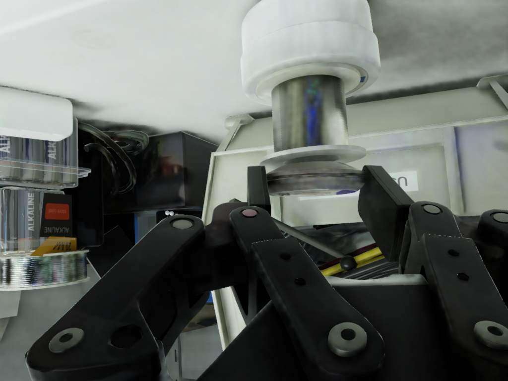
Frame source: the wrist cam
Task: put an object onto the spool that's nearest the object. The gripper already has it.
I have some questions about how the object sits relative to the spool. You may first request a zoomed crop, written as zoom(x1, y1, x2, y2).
zoom(260, 60, 430, 230)
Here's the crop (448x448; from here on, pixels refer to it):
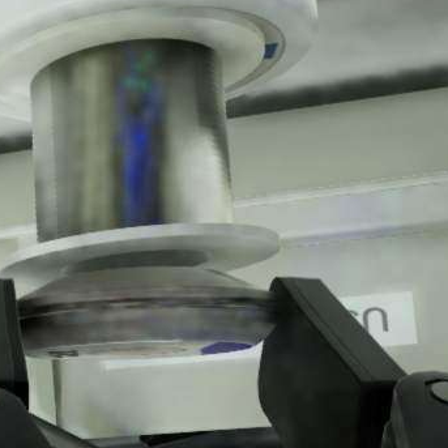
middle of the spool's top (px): [135, 265]
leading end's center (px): [136, 279]
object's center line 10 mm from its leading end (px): [139, 343]
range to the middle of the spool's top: 17.0 cm
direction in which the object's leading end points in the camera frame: [-0.03, -1.00, 0.09]
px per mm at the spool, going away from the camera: 1.1
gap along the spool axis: 2 mm
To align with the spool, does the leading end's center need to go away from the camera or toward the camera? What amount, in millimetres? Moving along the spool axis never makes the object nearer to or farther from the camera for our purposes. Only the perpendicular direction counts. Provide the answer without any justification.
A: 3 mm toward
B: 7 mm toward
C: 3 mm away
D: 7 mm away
A
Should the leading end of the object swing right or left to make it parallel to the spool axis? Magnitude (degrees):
left, 2°
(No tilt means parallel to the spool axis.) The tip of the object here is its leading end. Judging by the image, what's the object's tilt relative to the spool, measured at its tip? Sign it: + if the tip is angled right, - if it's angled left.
2°
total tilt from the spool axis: 2°
